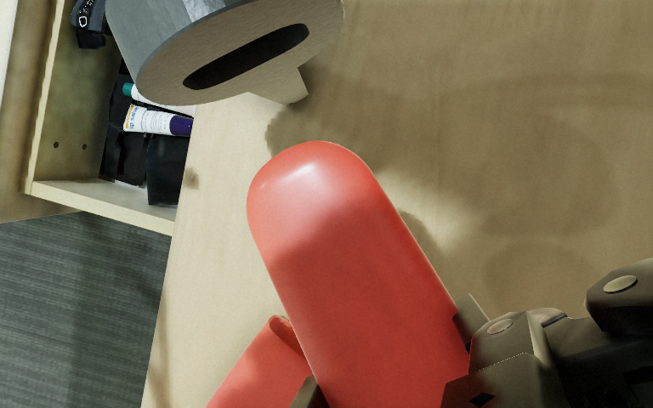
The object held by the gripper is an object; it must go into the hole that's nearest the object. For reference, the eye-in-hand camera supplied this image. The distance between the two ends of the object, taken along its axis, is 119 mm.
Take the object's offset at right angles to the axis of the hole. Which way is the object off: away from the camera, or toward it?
away
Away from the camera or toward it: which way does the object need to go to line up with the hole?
toward
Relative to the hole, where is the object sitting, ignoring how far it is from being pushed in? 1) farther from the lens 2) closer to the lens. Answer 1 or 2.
1
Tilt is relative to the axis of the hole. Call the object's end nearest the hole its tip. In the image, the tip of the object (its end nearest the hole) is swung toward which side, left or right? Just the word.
left
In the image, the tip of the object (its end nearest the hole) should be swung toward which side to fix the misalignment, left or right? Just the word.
right
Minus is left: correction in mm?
0.6 mm
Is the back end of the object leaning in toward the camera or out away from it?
toward
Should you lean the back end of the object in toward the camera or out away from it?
away
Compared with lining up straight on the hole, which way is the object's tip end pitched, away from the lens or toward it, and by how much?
Away from the lens, 7.7°
